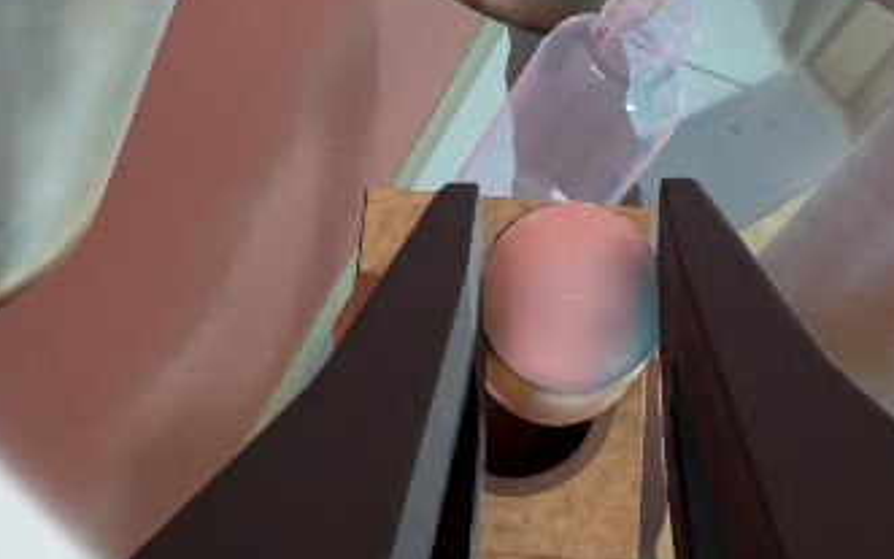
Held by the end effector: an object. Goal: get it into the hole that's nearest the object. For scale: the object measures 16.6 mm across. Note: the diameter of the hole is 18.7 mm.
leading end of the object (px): (556, 339)
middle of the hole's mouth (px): (514, 388)
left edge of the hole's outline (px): (428, 387)
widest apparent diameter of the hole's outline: 177 px
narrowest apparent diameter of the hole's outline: 171 px
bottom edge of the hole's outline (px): (513, 478)
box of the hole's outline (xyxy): [429, 302, 599, 477]
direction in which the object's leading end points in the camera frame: [-0.08, 0.38, 0.92]
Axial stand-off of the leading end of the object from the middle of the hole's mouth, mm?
Can't tell exactly from nearly end-on: probably 5 to 22 mm. A side view would help.
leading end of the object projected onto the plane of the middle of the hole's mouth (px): (549, 362)
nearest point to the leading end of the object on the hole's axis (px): (517, 366)
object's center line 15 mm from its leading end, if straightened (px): (562, 314)
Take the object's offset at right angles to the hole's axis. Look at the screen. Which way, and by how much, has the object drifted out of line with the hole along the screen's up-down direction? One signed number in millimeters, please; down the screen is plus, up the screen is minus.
-3 mm
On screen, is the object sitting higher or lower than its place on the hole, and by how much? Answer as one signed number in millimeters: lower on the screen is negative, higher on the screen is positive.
+3 mm
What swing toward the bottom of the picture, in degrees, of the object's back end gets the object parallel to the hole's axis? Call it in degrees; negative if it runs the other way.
1
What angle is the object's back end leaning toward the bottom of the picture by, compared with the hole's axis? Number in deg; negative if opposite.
-1
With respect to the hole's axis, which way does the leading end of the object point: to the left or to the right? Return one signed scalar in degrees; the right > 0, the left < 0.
-2
